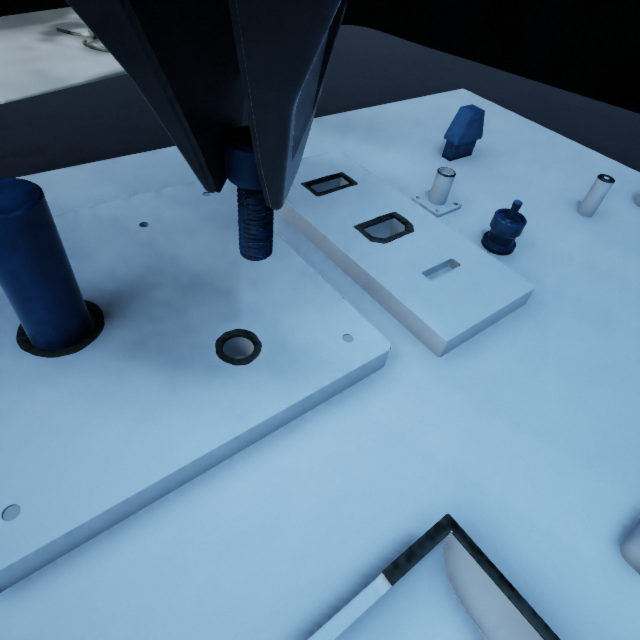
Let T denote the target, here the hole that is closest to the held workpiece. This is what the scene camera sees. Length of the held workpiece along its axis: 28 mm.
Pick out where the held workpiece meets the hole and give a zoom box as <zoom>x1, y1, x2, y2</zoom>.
<zoom>120, 120, 380, 380</zoom>
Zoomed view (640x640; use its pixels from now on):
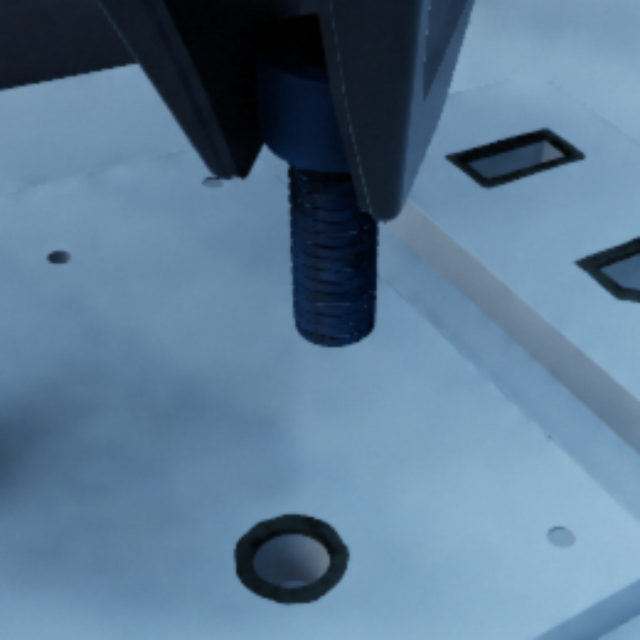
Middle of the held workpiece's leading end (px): (334, 321)
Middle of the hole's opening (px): (291, 557)
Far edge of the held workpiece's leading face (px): (333, 295)
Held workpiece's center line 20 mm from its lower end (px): (334, 136)
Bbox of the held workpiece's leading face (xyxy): [293, 296, 375, 347]
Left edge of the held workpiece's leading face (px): (293, 320)
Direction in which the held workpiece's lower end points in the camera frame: [-0.10, 0.68, 0.73]
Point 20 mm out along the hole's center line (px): (287, 431)
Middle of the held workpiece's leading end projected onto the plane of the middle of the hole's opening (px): (333, 528)
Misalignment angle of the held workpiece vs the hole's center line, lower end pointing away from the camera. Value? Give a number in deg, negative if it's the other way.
1
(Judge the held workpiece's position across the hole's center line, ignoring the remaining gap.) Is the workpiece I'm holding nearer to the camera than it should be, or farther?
It's farther than it should be.
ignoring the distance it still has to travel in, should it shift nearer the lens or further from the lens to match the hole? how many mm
nearer the lens, 4.4 mm
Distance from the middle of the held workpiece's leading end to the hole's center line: 6.6 mm
